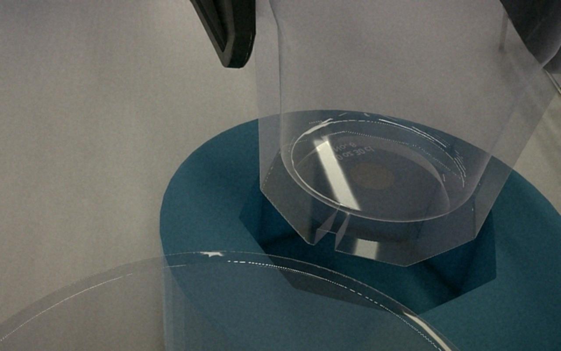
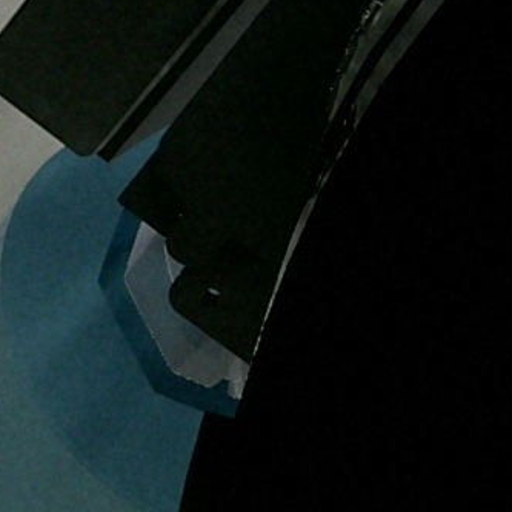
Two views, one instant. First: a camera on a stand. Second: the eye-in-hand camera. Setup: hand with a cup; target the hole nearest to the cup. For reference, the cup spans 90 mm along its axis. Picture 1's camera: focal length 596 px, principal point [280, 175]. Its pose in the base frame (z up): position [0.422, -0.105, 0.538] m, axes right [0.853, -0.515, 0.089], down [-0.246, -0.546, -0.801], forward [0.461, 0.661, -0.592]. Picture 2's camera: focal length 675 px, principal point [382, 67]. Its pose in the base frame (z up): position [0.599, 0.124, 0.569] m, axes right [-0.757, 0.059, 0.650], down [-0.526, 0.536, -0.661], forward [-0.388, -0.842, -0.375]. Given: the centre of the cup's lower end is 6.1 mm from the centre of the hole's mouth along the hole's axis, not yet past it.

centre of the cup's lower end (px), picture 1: [370, 189]
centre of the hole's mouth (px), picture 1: [369, 213]
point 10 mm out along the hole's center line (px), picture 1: [376, 187]
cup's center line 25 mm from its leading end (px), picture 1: [386, 116]
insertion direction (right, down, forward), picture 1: [-0.09, 0.80, 0.59]
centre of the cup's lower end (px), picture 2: [235, 287]
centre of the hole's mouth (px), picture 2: [230, 290]
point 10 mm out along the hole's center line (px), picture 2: [250, 271]
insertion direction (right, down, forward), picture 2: [-0.65, 0.66, 0.38]
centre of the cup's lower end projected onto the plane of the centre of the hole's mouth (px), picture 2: [223, 298]
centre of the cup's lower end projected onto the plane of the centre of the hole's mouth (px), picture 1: [366, 205]
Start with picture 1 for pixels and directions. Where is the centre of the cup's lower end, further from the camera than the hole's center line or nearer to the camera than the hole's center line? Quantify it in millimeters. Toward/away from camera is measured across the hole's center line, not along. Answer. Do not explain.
further, 4 mm
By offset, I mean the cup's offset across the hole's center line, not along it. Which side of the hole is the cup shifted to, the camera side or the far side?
The far side, 4 mm.
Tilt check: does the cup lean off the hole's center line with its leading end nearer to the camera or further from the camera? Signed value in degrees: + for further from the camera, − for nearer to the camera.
-1
